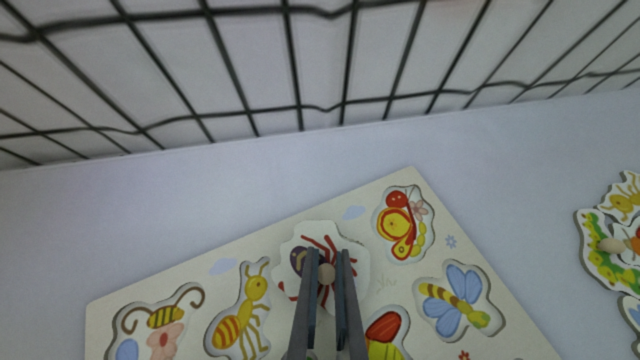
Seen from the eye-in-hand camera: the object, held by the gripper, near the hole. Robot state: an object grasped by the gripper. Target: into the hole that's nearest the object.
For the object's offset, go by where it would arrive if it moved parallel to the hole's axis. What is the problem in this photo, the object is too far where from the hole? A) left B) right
A
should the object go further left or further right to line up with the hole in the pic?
further right
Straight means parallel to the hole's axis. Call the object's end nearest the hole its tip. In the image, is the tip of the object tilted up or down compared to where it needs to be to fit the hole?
up
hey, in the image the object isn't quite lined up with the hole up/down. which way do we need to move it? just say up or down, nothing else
up
